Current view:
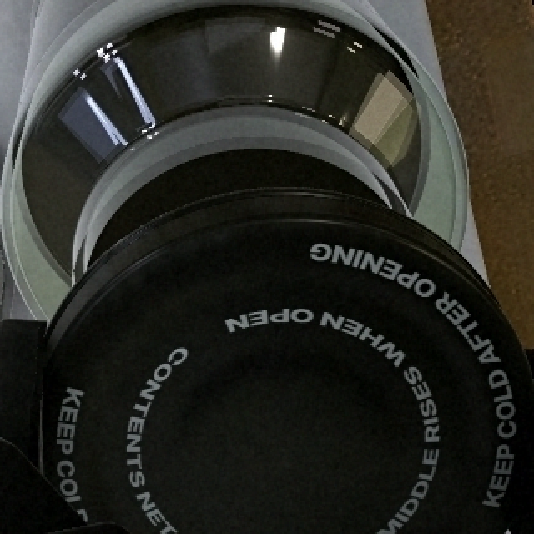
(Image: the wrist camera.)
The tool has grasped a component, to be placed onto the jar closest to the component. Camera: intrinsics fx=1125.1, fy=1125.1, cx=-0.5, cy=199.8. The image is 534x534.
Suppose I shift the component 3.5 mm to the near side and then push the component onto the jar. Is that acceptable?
No. That move goes the wrong way. Tilt the component's back end 3.2° left and 5.6° to the far side, pivoting on its leading end. Move the component 3.5 mm to the far side. Then push it straight on.
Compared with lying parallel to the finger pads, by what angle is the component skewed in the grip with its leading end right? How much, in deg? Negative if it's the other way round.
0.1
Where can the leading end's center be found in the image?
(269, 414)
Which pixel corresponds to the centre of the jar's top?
(247, 299)
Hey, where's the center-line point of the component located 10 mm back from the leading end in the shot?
(282, 453)
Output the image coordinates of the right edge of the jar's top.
(430, 263)
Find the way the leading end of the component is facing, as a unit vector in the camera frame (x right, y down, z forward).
[0.06, -0.32, 0.94]
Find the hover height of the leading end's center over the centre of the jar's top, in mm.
37.6
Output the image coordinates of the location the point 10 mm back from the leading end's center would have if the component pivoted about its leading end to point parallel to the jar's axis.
(279, 460)
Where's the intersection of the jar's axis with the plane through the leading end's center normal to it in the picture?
(277, 434)
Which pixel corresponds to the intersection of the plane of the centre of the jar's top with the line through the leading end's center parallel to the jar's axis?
(240, 282)
